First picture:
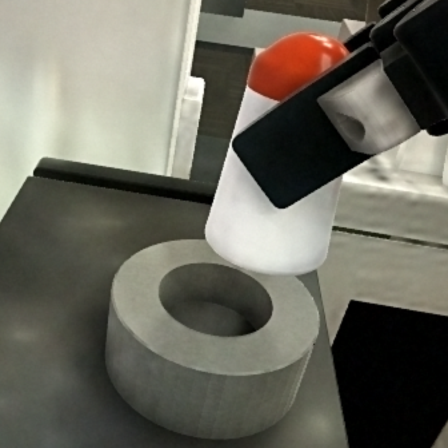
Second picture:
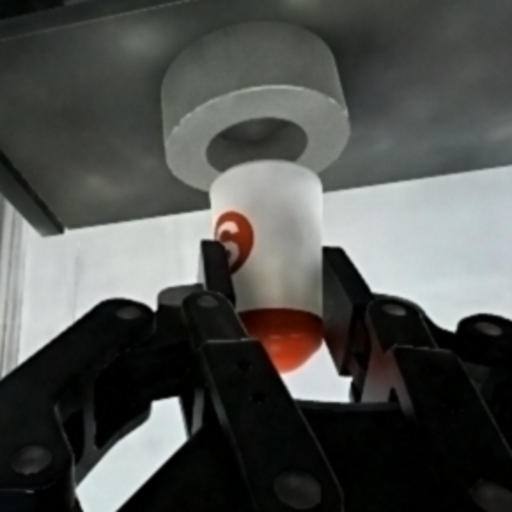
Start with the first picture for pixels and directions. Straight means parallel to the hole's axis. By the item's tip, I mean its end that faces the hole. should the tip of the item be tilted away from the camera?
yes

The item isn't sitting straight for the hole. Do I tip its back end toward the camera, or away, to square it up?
Toward

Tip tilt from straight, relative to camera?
5° toward the camera.

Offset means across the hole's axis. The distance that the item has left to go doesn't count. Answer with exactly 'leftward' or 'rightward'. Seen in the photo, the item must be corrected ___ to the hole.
leftward

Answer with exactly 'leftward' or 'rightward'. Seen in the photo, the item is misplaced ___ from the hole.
rightward

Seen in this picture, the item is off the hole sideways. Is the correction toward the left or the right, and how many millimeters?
Toward the left, 10 mm
